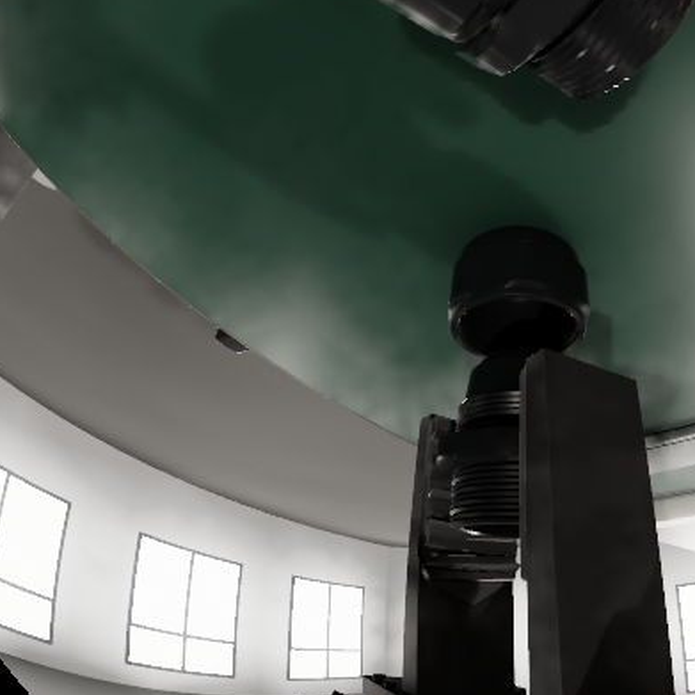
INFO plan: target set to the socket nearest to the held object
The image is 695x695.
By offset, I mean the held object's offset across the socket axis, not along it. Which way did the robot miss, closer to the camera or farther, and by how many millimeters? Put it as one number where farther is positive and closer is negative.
+3.3 mm
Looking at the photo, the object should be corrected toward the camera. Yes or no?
Yes
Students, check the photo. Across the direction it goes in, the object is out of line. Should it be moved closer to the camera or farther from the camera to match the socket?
Closer
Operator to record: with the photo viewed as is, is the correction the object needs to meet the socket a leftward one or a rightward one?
Leftward
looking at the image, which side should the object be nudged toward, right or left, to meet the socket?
left
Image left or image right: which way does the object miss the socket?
Image right
